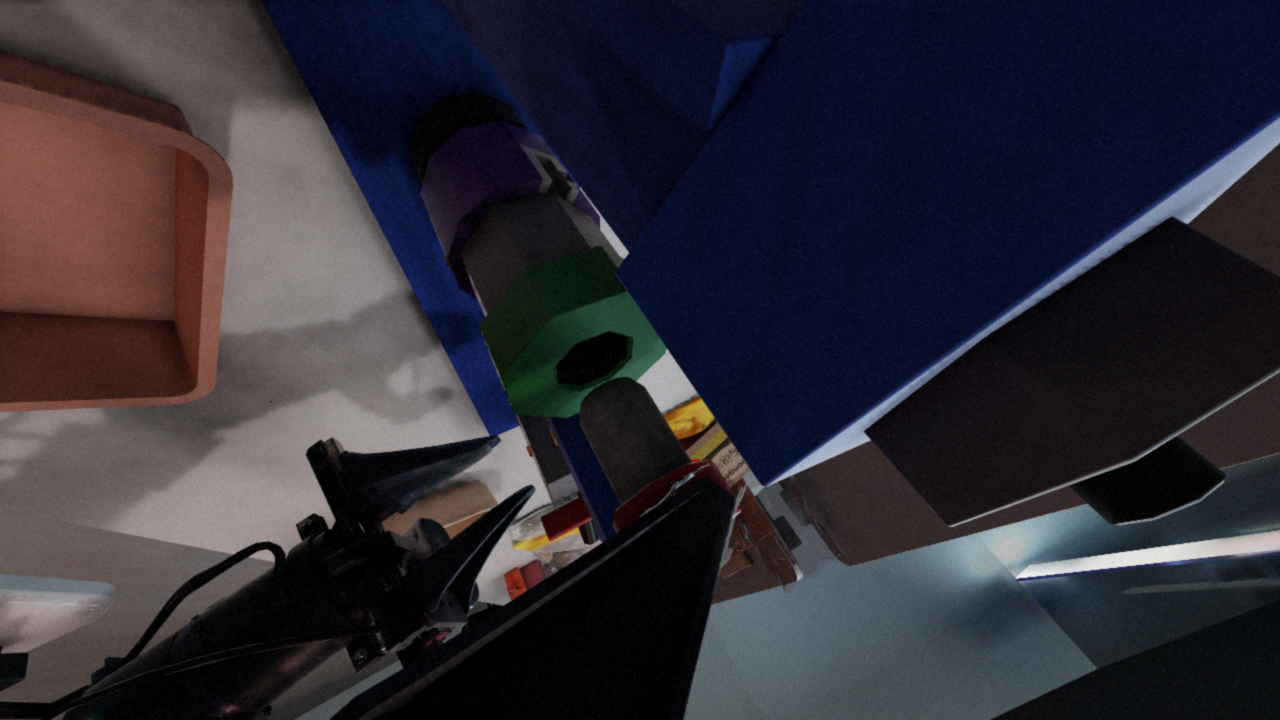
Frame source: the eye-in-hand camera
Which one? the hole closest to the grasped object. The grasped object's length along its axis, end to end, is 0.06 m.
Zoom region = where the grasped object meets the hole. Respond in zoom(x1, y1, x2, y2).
zoom(460, 250, 740, 530)
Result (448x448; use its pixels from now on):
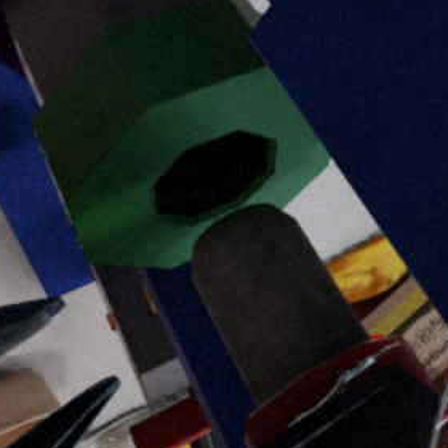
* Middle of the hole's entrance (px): (215, 179)
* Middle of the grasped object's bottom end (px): (235, 233)
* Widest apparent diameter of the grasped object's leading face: 103 px
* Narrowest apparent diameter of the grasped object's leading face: 43 px
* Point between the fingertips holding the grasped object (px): (377, 405)
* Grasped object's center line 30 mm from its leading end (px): (305, 356)
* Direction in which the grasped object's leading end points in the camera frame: [-0.48, -0.75, 0.45]
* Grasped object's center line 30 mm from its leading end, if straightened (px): (304, 356)
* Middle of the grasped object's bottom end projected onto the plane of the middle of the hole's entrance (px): (210, 188)
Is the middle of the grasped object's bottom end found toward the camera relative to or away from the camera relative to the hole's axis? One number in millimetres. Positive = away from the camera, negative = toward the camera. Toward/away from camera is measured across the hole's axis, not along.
2.4
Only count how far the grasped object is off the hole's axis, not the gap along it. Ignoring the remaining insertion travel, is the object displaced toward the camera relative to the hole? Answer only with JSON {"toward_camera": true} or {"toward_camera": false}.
{"toward_camera": false}
